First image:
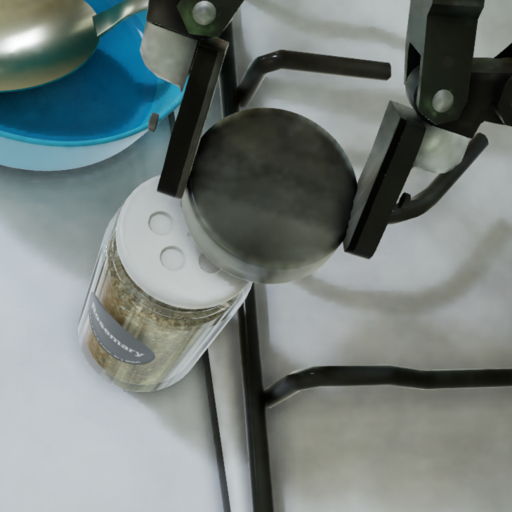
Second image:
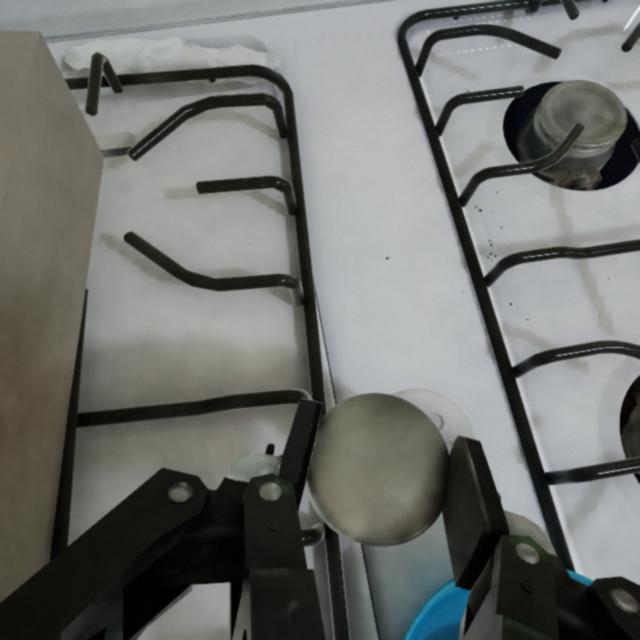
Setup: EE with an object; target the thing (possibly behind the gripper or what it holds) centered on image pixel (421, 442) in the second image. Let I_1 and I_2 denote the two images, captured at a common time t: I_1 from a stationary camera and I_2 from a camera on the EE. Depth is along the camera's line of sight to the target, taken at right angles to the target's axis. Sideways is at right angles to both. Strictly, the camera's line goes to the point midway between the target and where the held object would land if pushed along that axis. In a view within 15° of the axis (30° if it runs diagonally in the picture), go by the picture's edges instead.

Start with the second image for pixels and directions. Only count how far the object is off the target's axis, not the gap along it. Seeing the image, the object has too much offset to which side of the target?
The left

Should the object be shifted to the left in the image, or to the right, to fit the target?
It should be shifted to the right.

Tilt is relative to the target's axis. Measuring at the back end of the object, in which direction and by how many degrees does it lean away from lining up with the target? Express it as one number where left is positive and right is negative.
-5.2°

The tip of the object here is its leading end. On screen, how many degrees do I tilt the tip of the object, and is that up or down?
3.1°, up

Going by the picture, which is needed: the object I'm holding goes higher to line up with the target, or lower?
higher

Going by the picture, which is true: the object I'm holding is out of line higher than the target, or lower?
lower
